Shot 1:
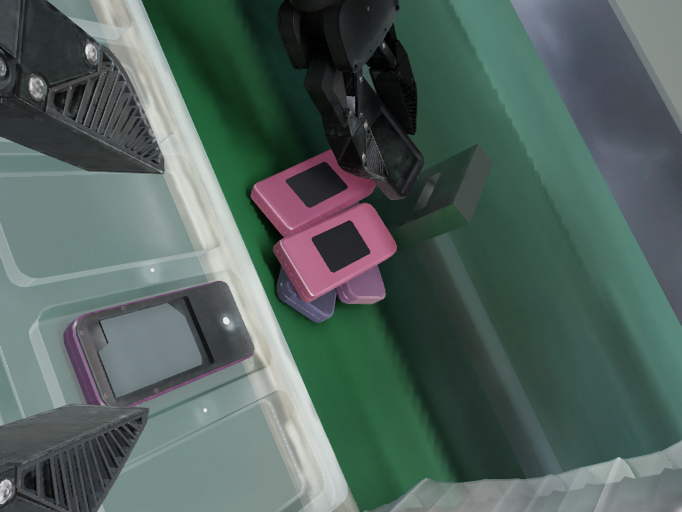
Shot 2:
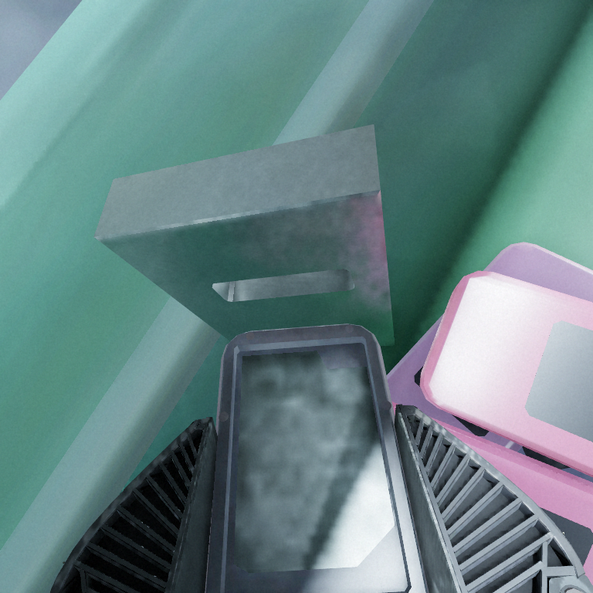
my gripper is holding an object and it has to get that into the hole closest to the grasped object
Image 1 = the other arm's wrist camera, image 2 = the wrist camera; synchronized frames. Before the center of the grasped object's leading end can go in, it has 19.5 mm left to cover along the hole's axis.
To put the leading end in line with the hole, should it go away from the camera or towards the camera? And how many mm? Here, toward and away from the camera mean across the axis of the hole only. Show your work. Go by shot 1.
Shot 1: leading end at (410, 182), hole at (427, 191)
Shot 2: leading end at (299, 334), hole at (282, 286)
Let g be the gap along the axis, d the offset away from shot 1's camera, and s the offset to the right in shot 1
s ≈ -6.0 mm
In shot 1 it looks 16.7 mm out along the axis: 0.93 g + 0.36 d = 16.7
In shot 2 it looks 7.3 mm across the axis (right is positive): -0.54 d - 0.84 s = 7.3
Solving: g = 19.6 mm, d = -4.2 mm
Final answer: Away, 4.2 mm
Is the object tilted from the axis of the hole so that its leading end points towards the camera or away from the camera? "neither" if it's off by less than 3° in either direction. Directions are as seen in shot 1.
Away
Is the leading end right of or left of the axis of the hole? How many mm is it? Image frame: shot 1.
Left, 6.0 mm
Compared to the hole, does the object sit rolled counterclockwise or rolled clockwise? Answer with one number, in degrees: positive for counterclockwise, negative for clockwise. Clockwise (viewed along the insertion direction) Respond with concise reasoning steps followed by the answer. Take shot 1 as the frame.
Across its leading end, its midline runs from (400, 200) to (420, 165)
Matched to the hole, that would run from (404, 199) to (416, 166)
So it's rolled about 12° clockwise
Final answer: -12
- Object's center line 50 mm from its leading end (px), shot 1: (380, 144)
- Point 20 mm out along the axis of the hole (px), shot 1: (414, 176)
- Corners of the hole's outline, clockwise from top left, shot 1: (428, 177), (442, 171), (425, 207), (411, 213)
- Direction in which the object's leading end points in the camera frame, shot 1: [0.60, 0.61, 0.51]
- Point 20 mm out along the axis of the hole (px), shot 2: (279, 335)
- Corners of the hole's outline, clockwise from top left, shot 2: (208, 284), (349, 268), (355, 289), (227, 302)
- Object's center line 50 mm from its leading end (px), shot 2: (309, 487)
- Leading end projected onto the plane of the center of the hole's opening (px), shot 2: (300, 287)
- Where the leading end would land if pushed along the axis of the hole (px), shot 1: (423, 197)
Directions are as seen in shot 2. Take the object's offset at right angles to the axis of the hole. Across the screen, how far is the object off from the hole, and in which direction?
7.3 mm to the right
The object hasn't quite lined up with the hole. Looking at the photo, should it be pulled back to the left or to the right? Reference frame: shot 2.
It should be pulled back to the left.
